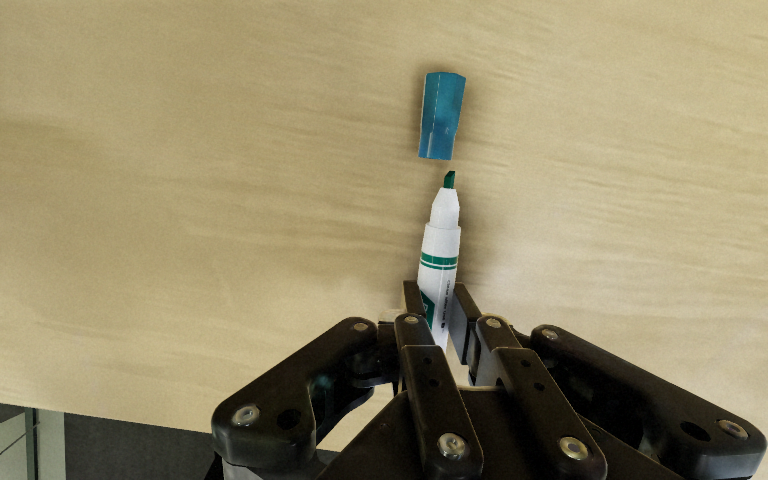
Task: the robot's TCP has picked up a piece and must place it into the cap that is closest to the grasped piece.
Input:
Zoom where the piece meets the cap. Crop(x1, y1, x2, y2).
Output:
crop(410, 130, 510, 230)
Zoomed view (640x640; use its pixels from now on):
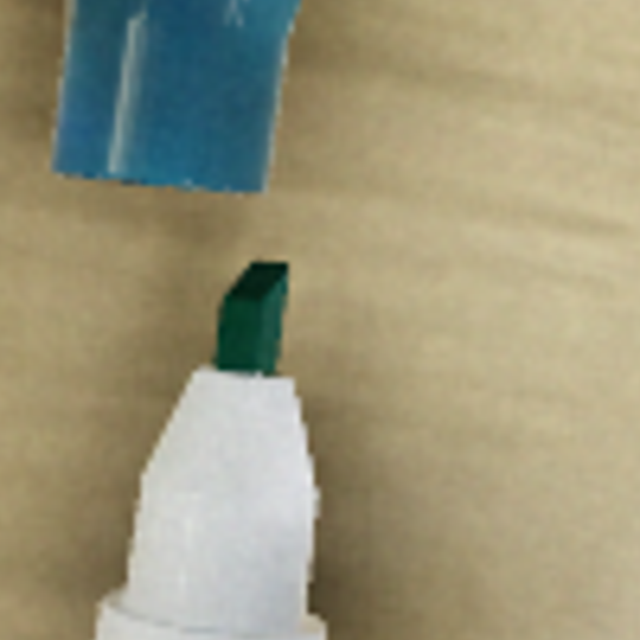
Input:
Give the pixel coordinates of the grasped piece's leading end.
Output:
(264, 260)
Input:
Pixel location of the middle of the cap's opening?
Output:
(157, 185)
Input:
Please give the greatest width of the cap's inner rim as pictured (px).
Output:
194
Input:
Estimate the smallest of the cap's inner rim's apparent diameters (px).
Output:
3
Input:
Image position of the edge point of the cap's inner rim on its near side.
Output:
(155, 183)
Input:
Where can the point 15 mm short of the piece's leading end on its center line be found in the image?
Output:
(235, 478)
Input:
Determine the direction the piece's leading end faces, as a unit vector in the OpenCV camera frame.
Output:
[0.09, -0.97, -0.25]
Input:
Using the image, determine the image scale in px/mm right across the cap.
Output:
14.9
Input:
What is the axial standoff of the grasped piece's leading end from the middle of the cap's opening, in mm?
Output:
4.3
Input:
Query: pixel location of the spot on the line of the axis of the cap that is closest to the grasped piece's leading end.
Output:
(149, 249)
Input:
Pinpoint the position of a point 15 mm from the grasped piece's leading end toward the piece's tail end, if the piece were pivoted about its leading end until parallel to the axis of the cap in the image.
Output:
(233, 478)
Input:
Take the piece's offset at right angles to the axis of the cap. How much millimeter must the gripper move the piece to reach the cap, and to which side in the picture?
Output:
7.8 mm to the left
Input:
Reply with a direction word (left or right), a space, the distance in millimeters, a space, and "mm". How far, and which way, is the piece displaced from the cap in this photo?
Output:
right 7.8 mm
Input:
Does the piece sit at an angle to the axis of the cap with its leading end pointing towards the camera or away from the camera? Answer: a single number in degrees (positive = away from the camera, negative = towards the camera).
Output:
-1
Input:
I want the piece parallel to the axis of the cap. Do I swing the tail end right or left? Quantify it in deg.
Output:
1° left
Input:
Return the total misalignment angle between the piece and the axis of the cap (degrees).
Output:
1
